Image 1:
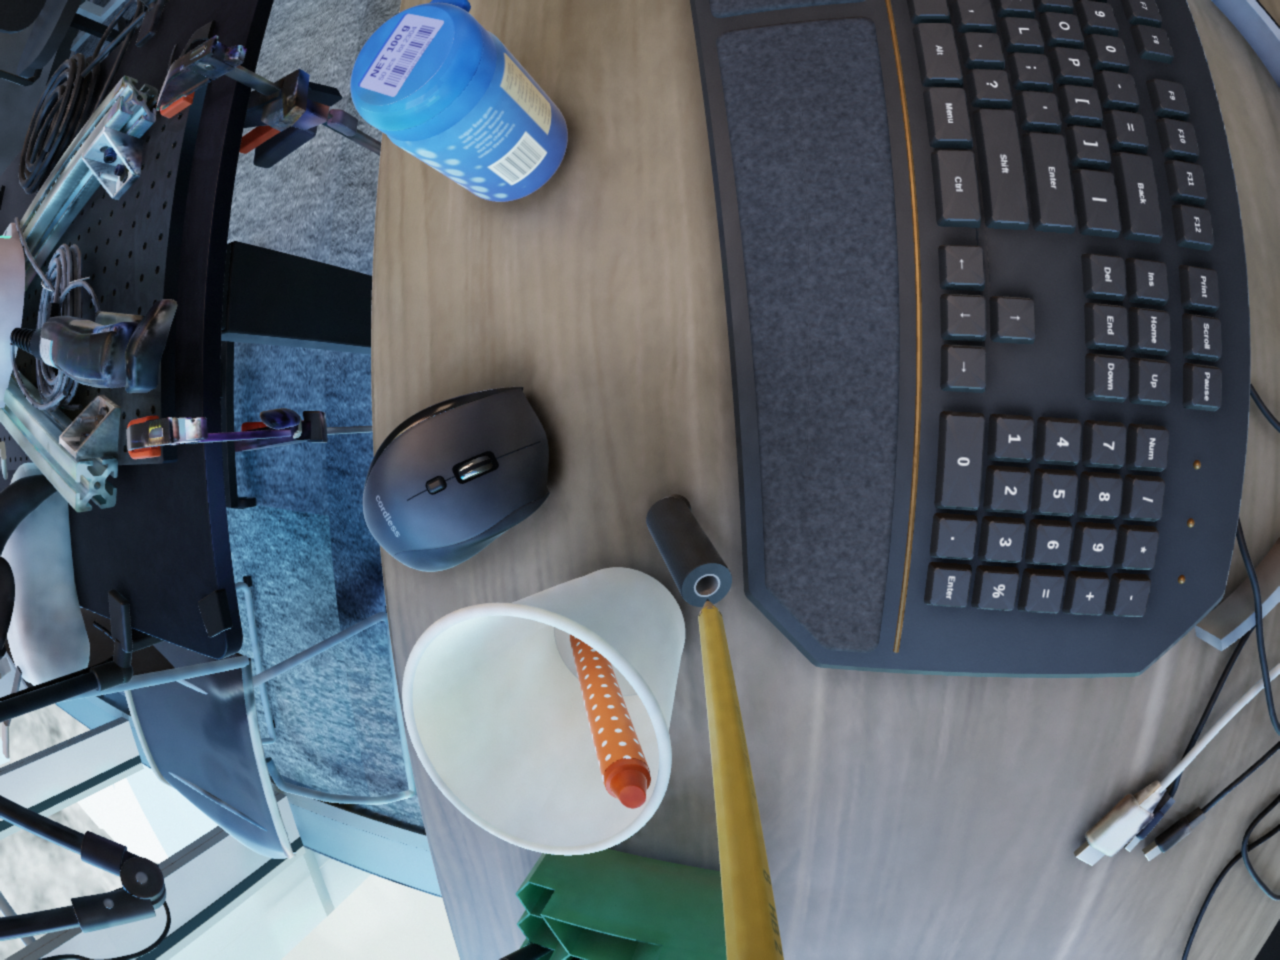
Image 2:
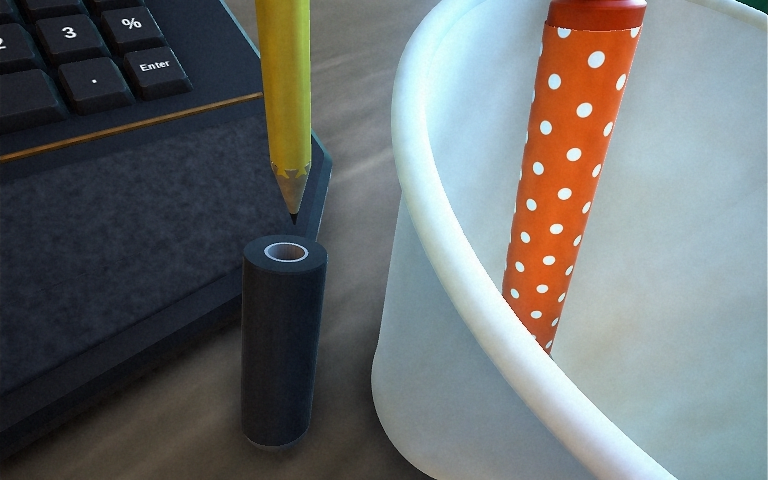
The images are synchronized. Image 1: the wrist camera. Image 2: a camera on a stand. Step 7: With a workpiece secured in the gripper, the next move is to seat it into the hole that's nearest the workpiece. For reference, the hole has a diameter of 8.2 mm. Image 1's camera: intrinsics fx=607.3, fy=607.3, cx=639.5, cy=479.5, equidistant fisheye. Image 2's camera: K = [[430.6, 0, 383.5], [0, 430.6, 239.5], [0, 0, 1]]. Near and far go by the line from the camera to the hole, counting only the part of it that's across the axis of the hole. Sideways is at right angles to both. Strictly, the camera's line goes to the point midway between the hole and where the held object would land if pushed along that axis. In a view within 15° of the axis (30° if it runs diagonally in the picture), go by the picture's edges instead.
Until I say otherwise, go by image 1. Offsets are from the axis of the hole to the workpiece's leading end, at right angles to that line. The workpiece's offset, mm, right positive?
-2.2 mm
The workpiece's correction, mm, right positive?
2.2 mm
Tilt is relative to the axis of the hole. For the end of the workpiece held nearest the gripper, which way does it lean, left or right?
left
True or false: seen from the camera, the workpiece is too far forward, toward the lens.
True
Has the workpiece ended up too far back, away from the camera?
No
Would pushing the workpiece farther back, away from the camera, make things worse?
No
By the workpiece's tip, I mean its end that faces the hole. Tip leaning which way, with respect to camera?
Away from the camera.
